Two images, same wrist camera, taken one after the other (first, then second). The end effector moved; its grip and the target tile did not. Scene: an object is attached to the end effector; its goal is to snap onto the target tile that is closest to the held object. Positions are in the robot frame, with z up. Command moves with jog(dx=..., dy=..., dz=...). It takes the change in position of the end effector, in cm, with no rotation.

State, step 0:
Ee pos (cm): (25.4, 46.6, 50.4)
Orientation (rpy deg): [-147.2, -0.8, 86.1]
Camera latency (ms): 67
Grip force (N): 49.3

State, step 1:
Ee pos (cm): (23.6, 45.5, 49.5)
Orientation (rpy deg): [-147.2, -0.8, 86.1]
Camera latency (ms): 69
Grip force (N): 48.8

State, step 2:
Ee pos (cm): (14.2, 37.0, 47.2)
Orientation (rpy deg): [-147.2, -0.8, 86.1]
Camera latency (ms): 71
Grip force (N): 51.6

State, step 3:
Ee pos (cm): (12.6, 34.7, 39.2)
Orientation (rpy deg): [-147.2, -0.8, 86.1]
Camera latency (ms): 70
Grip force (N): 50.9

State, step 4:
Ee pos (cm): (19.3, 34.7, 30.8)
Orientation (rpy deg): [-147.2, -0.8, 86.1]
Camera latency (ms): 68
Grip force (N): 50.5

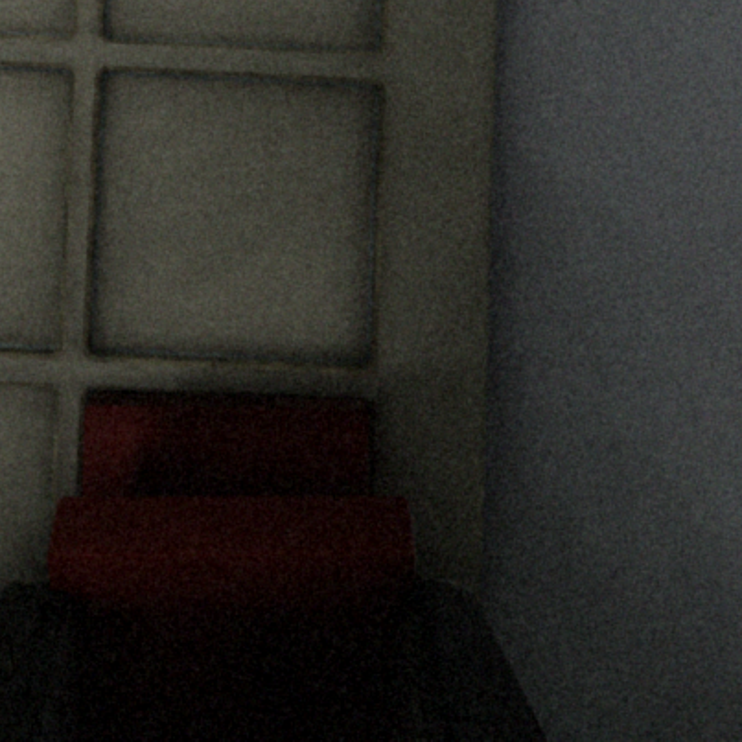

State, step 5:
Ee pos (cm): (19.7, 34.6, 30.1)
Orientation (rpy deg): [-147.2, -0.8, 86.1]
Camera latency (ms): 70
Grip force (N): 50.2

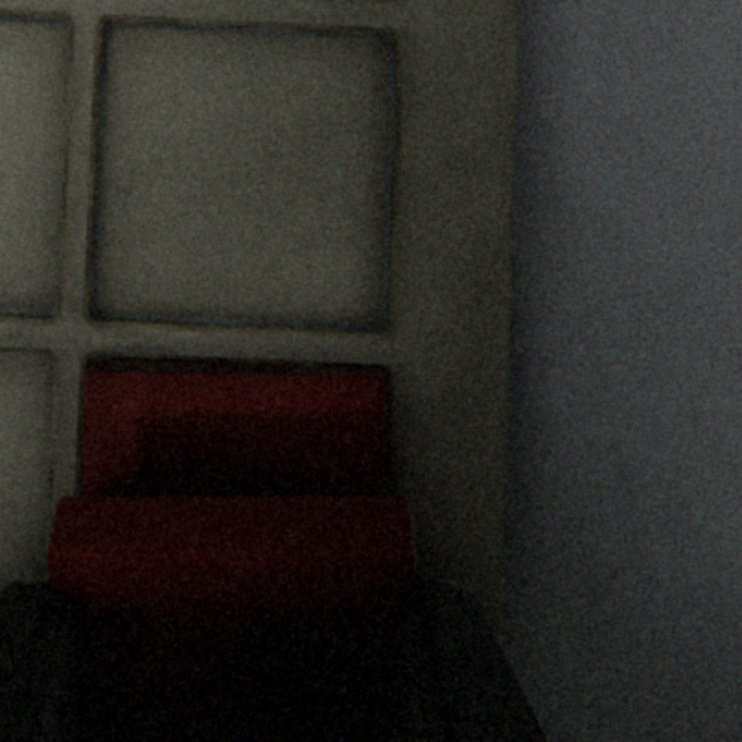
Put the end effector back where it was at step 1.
jog(dx=3.9, dy=10.9, dz=19.4)
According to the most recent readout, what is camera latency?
70 ms
